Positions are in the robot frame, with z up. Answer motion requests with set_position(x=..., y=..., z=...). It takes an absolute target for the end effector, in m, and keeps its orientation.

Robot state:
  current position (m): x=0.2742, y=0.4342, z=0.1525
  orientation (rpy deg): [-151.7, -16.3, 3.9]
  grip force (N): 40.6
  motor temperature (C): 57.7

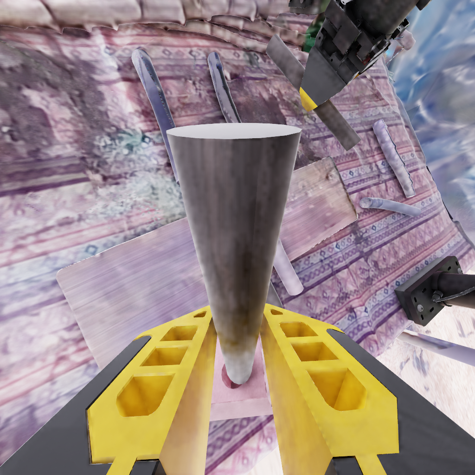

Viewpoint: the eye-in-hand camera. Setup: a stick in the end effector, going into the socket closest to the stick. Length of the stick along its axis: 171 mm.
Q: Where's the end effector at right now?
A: x=0.2742, y=0.4342, z=0.1525
